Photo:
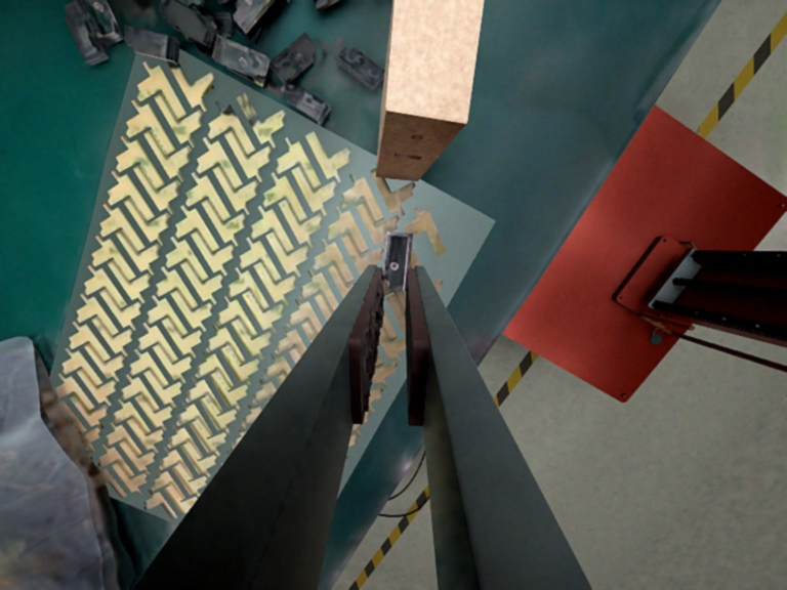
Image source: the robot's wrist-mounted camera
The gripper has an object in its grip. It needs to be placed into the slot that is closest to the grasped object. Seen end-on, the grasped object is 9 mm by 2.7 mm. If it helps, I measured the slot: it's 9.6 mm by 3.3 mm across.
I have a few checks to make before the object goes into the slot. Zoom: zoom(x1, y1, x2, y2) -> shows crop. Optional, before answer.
zoom(290, 90, 550, 350)
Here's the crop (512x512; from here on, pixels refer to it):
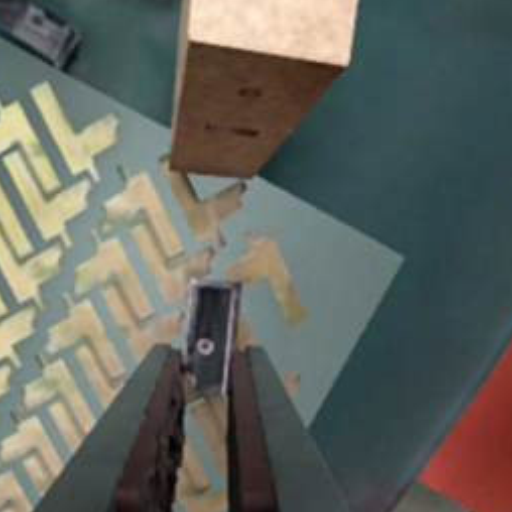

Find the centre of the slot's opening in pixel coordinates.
(232, 130)

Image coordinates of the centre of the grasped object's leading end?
(216, 280)

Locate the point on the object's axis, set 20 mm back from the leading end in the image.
(207, 389)

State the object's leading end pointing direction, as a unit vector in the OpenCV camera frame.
[0.09, -0.98, -0.18]

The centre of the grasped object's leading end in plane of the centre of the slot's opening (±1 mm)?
no

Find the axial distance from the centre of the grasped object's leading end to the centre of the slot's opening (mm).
26 mm

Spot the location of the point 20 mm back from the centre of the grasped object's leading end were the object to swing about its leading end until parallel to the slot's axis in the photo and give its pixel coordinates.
(206, 389)

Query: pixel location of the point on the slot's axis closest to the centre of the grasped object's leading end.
(217, 281)

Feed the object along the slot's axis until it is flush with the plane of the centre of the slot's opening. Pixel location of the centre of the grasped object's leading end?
(232, 124)

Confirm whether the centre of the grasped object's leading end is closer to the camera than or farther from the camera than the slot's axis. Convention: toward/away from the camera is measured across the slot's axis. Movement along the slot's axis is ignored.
closer

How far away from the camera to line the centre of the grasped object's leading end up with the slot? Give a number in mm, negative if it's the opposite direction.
3

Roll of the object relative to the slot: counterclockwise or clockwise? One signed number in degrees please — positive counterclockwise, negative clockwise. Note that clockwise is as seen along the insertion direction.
-14

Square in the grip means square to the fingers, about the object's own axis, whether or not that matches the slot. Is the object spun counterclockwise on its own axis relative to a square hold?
no
